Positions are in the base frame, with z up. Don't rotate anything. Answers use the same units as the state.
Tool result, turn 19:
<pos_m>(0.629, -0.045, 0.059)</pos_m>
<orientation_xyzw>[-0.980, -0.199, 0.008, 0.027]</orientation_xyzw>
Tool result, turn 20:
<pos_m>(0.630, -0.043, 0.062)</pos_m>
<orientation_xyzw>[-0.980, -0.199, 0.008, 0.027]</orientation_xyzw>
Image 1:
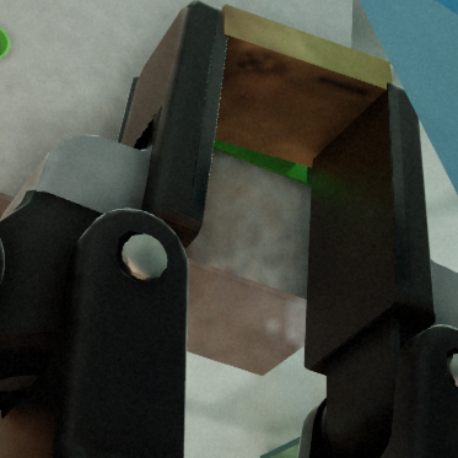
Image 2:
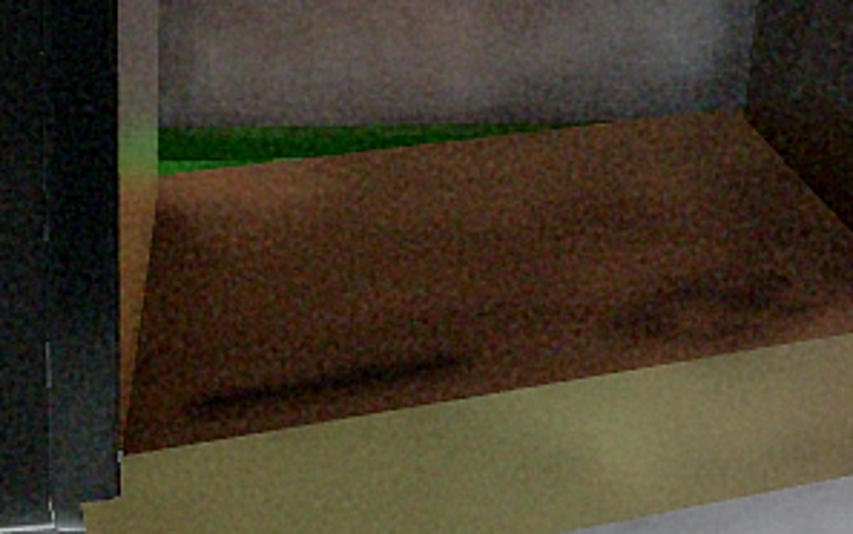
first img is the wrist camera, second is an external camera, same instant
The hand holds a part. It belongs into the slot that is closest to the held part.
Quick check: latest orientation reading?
[-0.980, -0.199, 0.008, 0.027]
